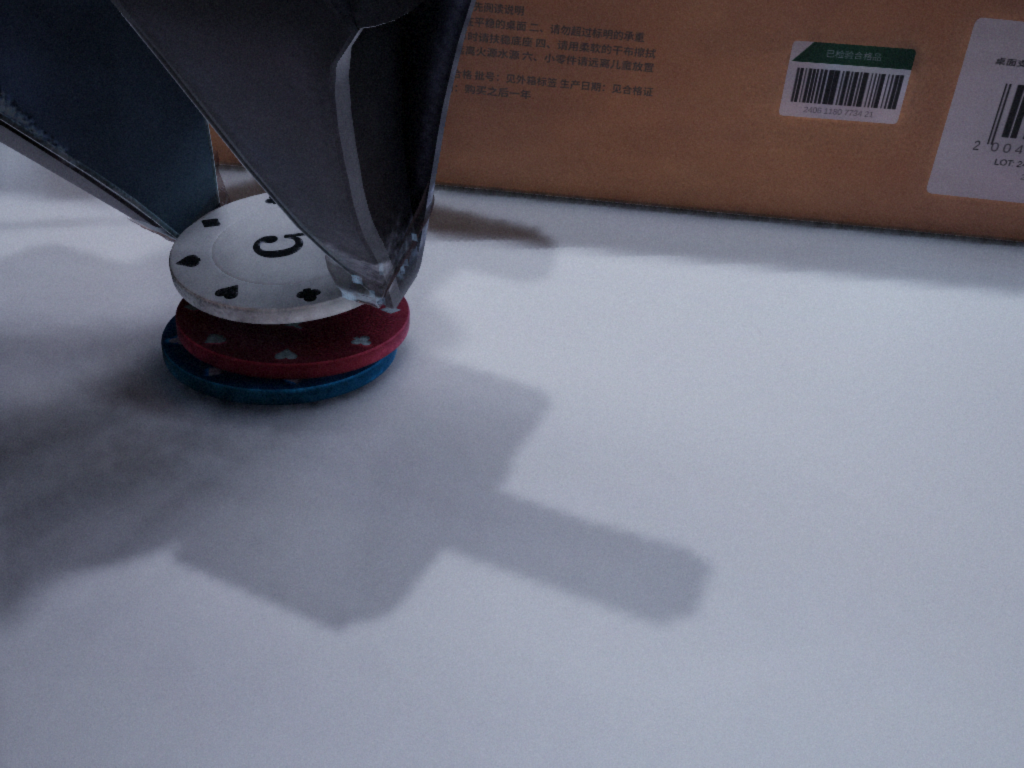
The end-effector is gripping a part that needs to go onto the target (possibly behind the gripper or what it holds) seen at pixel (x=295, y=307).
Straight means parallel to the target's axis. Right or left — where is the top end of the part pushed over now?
It is pushed over to the left.
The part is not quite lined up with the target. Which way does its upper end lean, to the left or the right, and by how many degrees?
To the left, 6°
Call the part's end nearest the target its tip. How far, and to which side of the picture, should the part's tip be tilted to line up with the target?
6° to the left
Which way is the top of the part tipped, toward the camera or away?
toward
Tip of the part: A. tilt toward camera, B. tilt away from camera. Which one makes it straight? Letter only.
A
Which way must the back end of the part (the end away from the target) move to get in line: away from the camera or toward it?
Away from the camera
